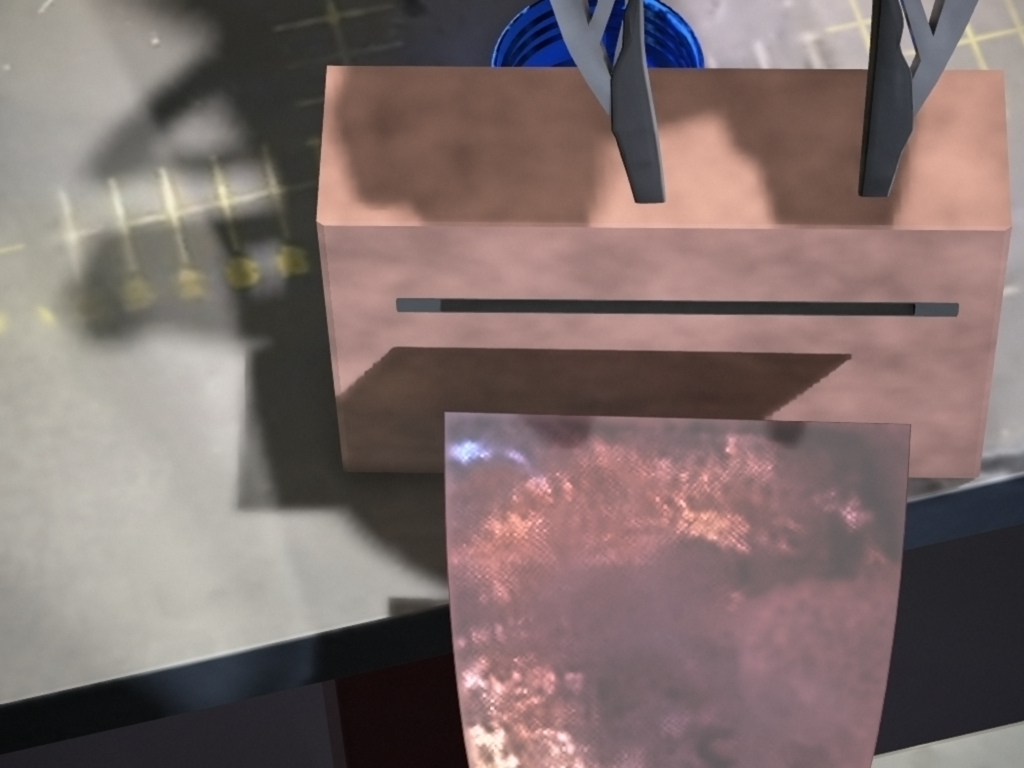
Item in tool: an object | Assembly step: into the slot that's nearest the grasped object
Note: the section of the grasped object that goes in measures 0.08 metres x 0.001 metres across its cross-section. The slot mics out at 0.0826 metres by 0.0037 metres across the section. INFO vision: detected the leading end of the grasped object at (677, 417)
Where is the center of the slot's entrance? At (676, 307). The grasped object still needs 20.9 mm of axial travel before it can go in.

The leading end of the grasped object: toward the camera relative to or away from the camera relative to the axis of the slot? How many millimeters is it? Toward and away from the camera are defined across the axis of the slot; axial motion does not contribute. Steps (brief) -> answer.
Leading end at (677, 417), slot at (676, 307)
Gap along the axis ≈ 20.9 mm
Pushed straight in, it lands at (677, 318)
Its miss has a component of 10.8 px away from the camera
Scale that way ≈ 3.33 px/mm
Offset = 10.8 / 3.33 = 3.2 mm
Answer: away, 3.2 mm
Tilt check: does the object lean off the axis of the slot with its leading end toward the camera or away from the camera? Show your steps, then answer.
Leading end at (677, 417)
50 mm back along its center line: (671, 693)
If it were straight, that would be at (675, 670)
The difference has a component of 28.6 px away from the camera
At about 3.05 px/mm, that's 28.6 / 3.05 = 9.4 mm
Its back end leans asin(9.4 / 50) = 11° that way, so its leading end points toward the camera
Answer: toward
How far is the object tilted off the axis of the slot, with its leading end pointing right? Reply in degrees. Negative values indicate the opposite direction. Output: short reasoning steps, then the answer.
Leading end at (677, 417)
50 mm back along its center line: (671, 693)
If it were straight, that would be at (675, 670)
The difference has a component of 4.3 px left
At about 6.05 px/mm, that's 4.3 / 6.05 = 0.7 mm
Its back end leans asin(0.7 / 50) = 1° that way, so its leading end points right
Answer: 1
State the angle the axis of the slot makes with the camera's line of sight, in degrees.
55°
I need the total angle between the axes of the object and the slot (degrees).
11°
